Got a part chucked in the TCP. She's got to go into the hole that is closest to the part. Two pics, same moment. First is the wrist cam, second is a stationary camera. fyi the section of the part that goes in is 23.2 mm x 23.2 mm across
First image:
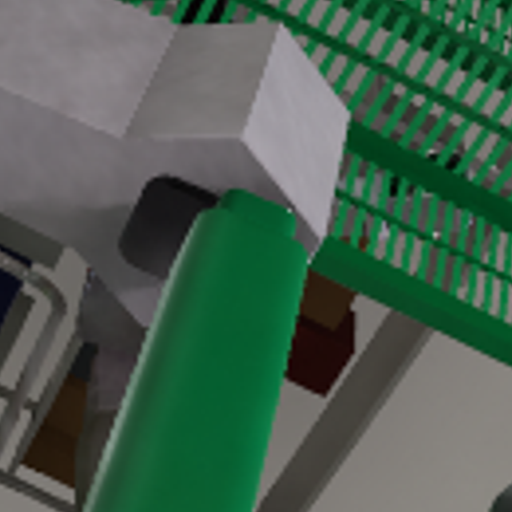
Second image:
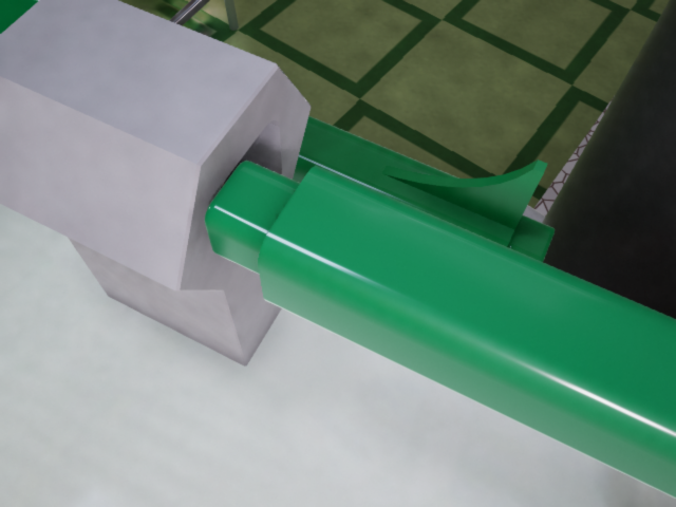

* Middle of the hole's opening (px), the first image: (188, 239)
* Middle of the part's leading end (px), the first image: (250, 226)
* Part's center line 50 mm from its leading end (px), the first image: (201, 394)
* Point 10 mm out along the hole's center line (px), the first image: (178, 267)
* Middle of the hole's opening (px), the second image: (251, 190)
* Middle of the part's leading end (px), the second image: (228, 206)
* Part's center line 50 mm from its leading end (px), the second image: (465, 313)
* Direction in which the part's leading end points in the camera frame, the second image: [-0.89, -0.41, 0.20]
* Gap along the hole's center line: 2.3 mm
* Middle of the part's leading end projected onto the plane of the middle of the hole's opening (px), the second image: (218, 201)
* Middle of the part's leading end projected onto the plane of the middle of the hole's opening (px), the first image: (252, 220)

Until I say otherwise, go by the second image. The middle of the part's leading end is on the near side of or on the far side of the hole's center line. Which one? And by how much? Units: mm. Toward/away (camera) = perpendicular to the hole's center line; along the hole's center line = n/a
Near side, 13.8 mm

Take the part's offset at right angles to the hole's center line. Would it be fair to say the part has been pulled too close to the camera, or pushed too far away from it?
pulled

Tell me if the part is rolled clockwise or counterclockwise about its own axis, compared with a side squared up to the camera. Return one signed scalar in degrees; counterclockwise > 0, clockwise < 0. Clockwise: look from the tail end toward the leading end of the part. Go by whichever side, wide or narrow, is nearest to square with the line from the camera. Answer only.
-27

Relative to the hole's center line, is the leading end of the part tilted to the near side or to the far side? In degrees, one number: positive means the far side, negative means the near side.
0

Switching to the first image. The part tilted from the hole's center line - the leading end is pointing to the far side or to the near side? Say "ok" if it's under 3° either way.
ok

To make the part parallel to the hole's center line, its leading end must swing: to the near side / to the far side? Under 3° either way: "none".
none

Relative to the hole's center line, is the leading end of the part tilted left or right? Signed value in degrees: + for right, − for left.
0

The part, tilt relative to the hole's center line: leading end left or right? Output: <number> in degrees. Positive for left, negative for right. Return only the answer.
0
